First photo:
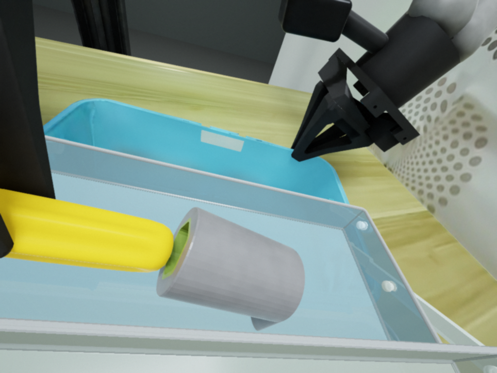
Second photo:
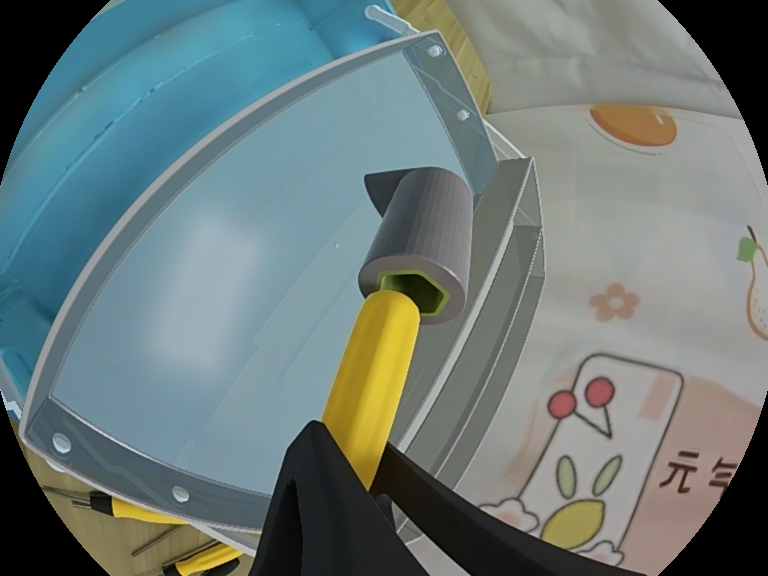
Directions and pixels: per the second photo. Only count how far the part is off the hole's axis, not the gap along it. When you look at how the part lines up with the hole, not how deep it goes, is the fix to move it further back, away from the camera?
No
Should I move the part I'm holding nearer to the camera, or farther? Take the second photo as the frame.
I should move it nearer.
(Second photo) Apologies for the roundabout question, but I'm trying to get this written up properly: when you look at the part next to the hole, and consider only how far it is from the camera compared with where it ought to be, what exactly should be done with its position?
Move it closer to the camera
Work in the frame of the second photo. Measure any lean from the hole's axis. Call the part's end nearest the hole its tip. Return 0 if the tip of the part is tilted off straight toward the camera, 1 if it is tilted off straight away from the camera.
0
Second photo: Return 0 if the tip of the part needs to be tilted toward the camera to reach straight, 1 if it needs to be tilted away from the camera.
1
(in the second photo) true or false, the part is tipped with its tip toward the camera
true
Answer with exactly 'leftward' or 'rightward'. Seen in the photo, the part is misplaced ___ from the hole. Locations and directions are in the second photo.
leftward
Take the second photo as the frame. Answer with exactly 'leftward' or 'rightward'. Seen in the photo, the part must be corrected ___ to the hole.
rightward
